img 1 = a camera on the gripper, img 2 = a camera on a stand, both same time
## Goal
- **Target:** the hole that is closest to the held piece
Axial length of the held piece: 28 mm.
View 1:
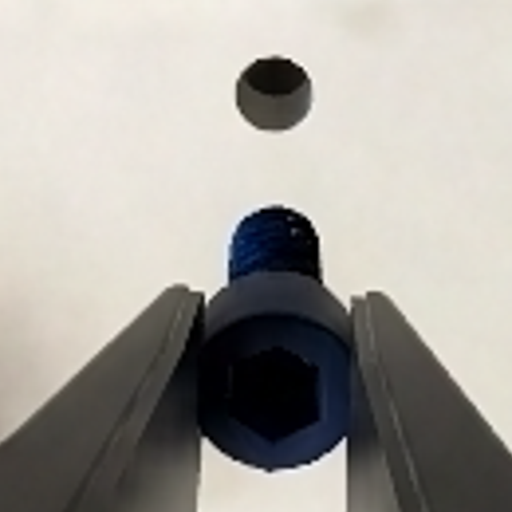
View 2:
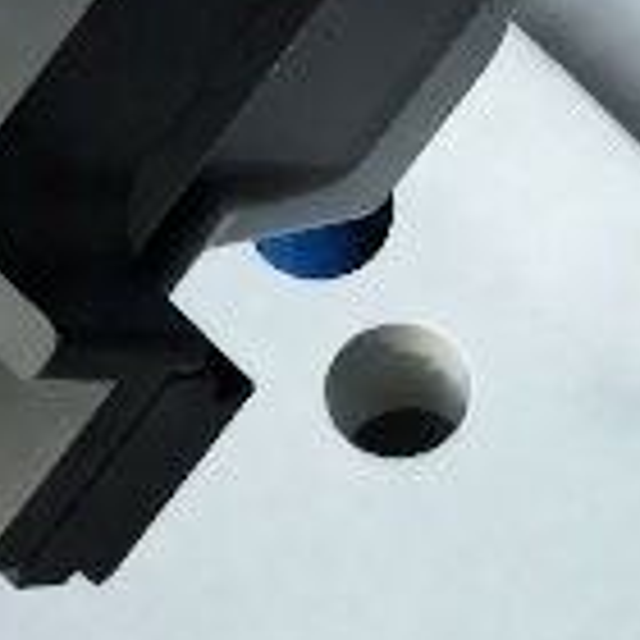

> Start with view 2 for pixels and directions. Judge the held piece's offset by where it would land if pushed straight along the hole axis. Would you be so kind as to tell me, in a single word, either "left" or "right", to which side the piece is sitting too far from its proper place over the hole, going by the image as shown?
left
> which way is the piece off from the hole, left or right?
left
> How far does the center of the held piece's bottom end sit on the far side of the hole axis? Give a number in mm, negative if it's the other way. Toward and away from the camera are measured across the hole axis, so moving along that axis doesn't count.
-3.1
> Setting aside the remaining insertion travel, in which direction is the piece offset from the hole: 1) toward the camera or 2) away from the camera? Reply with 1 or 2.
1
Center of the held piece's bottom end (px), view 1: (275, 245)
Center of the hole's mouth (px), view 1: (274, 94)
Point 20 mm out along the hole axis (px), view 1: (272, 151)
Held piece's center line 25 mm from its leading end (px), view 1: (274, 373)
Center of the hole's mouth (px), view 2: (398, 389)
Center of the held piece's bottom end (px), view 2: (320, 214)
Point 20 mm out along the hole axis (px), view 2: (382, 258)
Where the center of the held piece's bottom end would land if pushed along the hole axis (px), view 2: (353, 441)
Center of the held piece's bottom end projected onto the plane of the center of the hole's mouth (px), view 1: (278, 130)
